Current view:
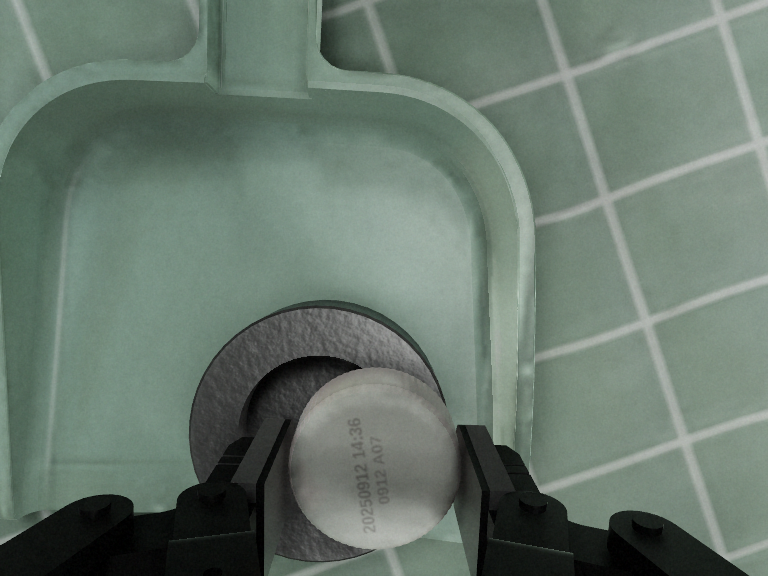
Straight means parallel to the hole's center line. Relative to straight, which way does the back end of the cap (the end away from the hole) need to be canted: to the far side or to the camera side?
Camera side
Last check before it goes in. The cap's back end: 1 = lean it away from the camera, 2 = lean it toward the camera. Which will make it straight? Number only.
2
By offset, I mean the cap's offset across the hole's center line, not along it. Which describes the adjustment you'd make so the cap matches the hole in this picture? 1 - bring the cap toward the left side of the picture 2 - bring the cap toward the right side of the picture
1
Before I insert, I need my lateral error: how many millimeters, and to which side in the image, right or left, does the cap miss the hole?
15.0 mm, right
